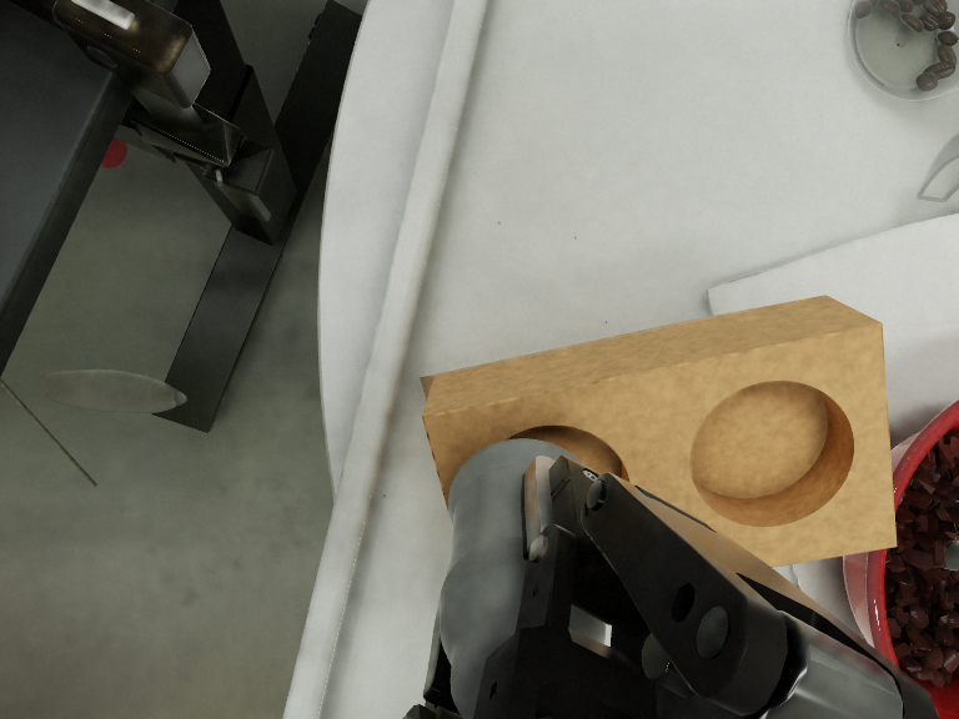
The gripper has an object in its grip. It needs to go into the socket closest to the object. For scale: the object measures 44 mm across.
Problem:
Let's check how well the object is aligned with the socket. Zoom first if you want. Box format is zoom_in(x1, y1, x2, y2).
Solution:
zoom_in(380, 320, 730, 670)
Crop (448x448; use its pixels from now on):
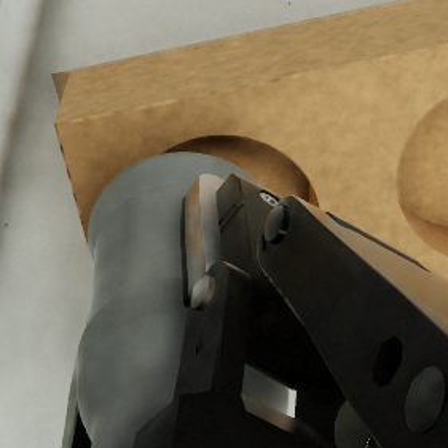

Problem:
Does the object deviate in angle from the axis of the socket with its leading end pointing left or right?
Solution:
right

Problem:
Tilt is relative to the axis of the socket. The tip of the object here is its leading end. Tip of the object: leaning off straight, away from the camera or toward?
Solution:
Toward

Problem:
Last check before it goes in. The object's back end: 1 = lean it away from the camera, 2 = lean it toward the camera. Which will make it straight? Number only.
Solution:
2

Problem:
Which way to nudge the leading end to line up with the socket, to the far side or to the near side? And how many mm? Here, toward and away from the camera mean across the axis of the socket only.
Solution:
far side, 2.0 mm

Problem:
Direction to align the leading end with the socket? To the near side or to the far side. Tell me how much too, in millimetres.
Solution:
far side, 2.0 mm
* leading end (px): (184, 236)
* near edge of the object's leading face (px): (177, 150)
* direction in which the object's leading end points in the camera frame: [0.07, -0.36, 0.93]
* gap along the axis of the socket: 7.5 mm
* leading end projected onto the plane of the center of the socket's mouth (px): (184, 220)
